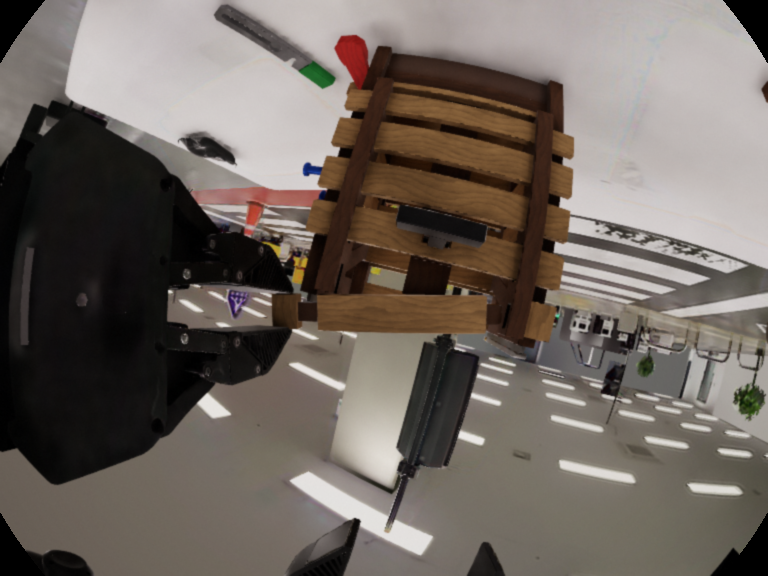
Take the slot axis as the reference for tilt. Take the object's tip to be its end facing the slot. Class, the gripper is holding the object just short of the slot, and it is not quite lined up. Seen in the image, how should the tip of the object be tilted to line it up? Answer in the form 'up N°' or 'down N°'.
down 13.2°
